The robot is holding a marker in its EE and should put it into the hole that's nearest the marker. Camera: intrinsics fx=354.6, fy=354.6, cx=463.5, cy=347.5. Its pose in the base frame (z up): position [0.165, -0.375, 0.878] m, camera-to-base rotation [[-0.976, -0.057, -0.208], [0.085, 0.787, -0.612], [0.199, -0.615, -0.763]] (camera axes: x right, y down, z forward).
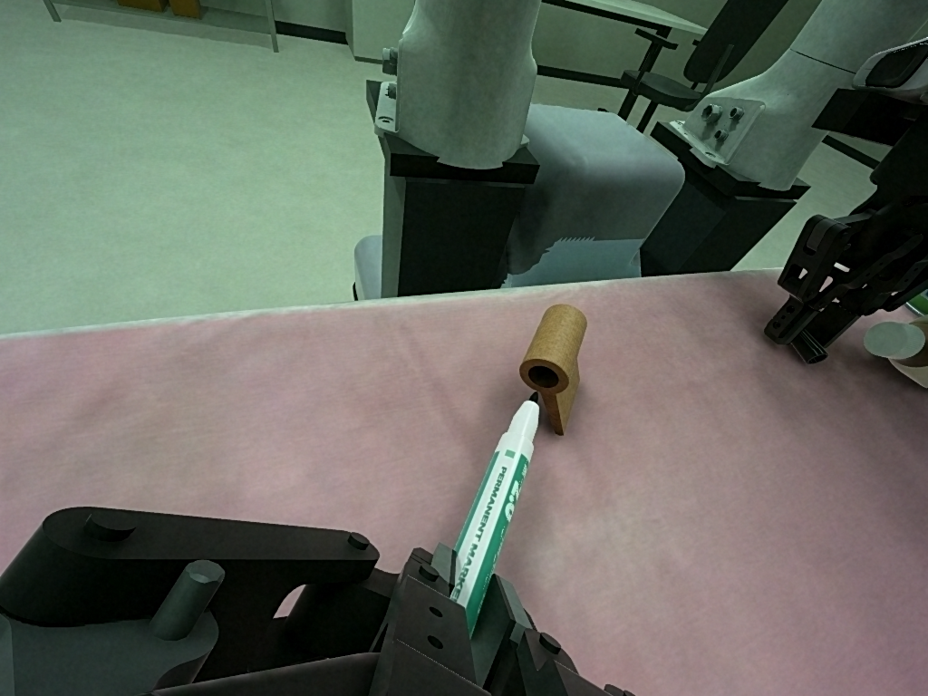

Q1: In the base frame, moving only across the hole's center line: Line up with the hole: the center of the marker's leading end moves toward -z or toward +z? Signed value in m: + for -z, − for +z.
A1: -0.003

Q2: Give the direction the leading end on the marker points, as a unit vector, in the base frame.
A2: [-0.49, -0.87, -0.01]

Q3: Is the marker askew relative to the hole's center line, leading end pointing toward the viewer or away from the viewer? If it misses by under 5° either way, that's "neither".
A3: neither

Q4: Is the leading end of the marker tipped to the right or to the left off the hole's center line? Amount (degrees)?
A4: Left, 0.5°

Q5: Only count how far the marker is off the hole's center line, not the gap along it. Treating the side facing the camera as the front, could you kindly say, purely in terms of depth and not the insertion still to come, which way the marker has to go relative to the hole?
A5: Toward the front

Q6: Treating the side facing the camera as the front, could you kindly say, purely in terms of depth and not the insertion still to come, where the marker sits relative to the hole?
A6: Behind it

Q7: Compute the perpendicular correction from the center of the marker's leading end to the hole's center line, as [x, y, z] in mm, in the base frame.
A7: [0.0, 0.0, 3.0]

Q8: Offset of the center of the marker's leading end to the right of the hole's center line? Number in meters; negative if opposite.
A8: 0.000

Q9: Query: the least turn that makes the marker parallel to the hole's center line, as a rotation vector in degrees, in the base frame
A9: [-1, 0, 0]

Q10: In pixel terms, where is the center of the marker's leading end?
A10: (536, 392)

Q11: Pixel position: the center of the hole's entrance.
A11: (543, 377)

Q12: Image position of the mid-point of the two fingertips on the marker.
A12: (460, 599)

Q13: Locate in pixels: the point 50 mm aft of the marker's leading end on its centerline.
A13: (503, 479)

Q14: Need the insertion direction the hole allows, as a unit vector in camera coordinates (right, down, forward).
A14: [0.41, -0.65, 0.63]

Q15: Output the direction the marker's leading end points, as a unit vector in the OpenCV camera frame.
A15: [0.41, -0.65, 0.65]

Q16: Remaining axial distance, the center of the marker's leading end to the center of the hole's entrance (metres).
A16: 0.009 m

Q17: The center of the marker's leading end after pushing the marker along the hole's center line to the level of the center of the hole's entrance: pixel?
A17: (541, 380)
